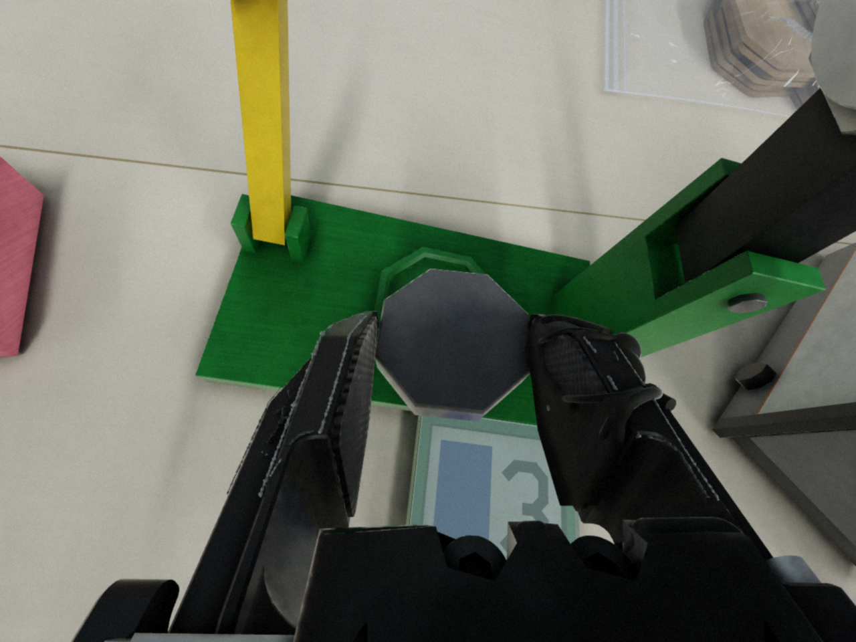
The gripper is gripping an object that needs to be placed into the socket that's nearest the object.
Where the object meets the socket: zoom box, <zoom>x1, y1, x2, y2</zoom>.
<zoom>130, 142, 630, 642</zoom>
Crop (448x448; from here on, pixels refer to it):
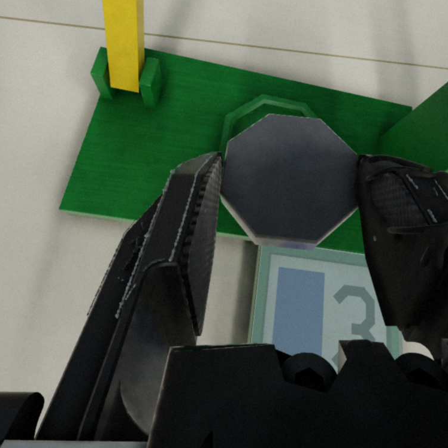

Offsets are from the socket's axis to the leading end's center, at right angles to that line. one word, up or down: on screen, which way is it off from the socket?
down

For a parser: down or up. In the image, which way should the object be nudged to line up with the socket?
up

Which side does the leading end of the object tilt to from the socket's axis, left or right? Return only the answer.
Right

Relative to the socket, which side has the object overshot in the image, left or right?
Left

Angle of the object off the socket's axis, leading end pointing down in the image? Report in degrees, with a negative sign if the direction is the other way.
4

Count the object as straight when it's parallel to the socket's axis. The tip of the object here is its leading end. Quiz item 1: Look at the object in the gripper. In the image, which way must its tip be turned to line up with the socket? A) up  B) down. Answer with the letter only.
A

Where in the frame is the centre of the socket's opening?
(278, 147)

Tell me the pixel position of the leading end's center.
(287, 185)

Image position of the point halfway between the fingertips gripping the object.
(290, 159)

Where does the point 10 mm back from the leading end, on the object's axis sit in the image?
(290, 174)

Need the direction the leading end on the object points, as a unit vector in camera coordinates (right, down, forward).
[-0.04, 0.44, 0.90]

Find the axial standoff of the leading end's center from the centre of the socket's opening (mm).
28

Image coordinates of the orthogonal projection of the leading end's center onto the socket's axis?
(296, 118)

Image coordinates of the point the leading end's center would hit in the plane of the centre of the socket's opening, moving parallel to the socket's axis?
(270, 204)
